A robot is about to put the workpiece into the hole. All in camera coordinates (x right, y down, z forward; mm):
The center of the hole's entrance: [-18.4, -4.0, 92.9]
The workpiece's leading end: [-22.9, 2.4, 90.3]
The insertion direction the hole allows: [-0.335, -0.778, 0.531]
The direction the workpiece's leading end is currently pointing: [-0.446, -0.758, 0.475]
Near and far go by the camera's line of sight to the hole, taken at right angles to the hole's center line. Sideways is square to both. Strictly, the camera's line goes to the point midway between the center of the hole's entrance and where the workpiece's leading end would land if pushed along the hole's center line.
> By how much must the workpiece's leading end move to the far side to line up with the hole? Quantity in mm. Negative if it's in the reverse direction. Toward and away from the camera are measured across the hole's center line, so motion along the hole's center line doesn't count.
-1.6
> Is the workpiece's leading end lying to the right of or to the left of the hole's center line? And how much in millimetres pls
6.4 mm left
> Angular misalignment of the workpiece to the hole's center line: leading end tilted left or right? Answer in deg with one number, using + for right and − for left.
-7
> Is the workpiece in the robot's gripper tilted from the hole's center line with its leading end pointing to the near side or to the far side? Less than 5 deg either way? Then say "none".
none
